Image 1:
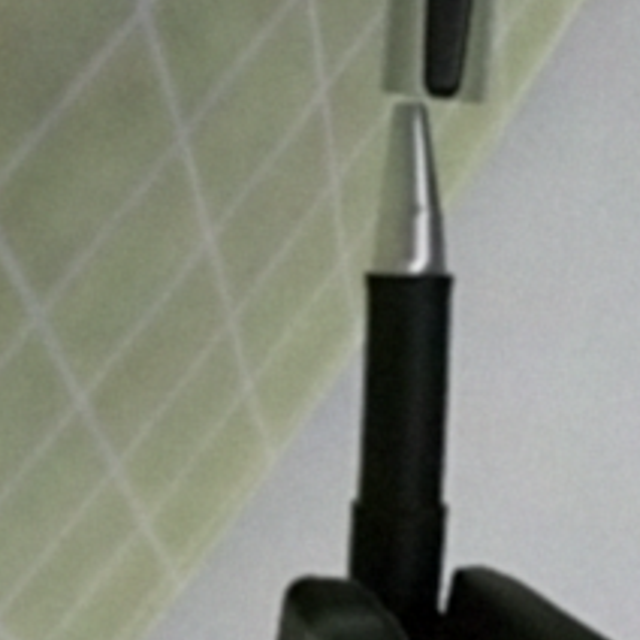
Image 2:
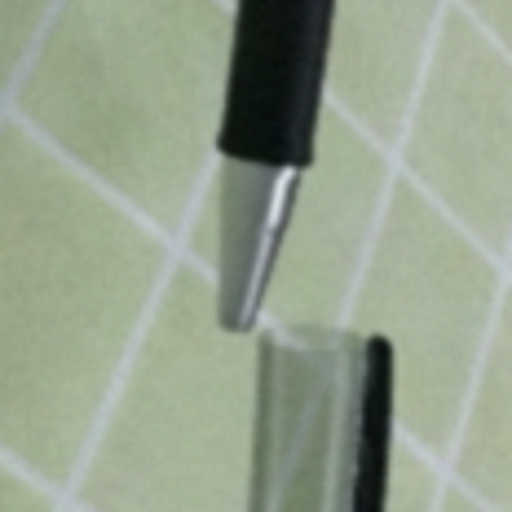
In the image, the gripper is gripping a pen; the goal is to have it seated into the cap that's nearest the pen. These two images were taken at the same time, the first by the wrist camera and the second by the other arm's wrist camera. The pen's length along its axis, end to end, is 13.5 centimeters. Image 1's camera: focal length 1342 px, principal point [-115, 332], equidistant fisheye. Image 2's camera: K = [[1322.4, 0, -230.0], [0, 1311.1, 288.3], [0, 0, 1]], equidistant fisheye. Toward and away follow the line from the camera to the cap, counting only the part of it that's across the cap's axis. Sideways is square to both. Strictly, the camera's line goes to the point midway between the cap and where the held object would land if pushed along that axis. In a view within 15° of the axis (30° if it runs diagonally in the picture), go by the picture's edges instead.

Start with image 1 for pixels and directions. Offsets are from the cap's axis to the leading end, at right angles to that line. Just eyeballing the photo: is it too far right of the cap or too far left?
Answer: It's too far left.
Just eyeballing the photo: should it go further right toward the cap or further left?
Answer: It should go further right.
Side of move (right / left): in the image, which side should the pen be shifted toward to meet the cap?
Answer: Right
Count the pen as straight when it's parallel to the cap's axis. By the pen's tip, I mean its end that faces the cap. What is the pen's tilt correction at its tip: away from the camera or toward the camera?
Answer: The tip needs 6° toward the camera.
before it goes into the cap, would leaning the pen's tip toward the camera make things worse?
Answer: no
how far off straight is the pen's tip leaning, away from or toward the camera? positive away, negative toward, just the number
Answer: +6°
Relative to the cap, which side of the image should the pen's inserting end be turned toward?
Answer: Right
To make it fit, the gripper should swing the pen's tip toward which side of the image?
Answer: Right
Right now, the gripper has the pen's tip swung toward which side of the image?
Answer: Left
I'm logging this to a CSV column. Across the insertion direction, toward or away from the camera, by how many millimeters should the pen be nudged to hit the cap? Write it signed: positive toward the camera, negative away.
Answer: 6.8
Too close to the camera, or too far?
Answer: Too far.
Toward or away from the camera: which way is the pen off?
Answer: Away from the camera
